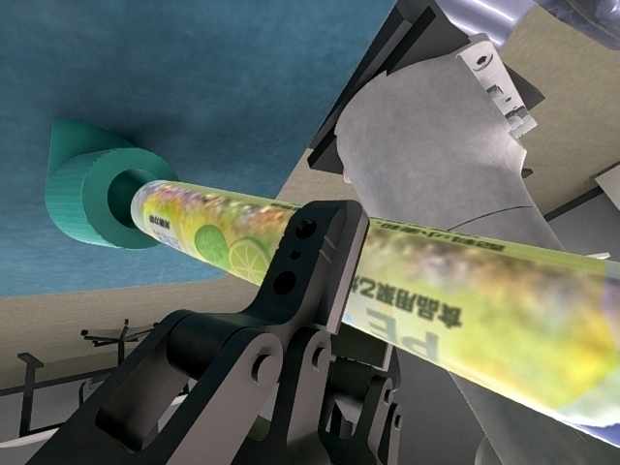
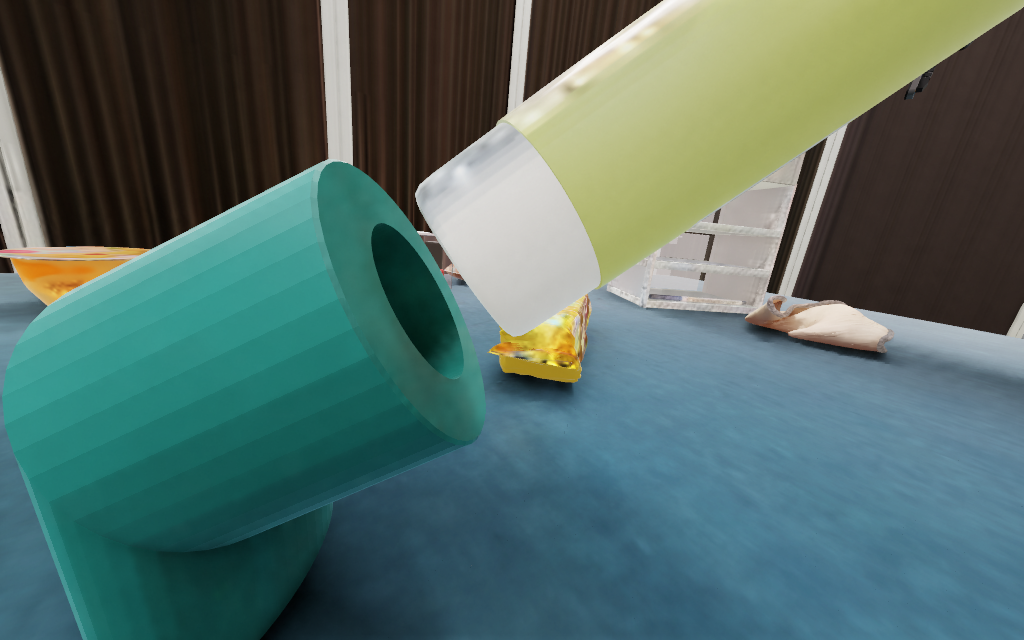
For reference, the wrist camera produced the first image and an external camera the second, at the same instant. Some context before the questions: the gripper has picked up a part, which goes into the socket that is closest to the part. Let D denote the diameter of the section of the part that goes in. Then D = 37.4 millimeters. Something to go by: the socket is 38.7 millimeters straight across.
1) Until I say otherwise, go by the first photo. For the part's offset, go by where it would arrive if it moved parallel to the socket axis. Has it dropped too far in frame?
Yes
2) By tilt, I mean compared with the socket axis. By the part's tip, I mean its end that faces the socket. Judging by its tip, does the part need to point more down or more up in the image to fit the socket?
down
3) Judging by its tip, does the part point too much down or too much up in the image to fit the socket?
up
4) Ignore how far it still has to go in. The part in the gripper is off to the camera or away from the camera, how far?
Away from the camera, 5.5 mm.
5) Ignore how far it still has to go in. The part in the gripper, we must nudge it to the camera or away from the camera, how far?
To the camera, 5.5 mm.
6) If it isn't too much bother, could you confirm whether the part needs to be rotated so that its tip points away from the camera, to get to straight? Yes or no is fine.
No
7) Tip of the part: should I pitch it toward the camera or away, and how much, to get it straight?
Toward, 6°
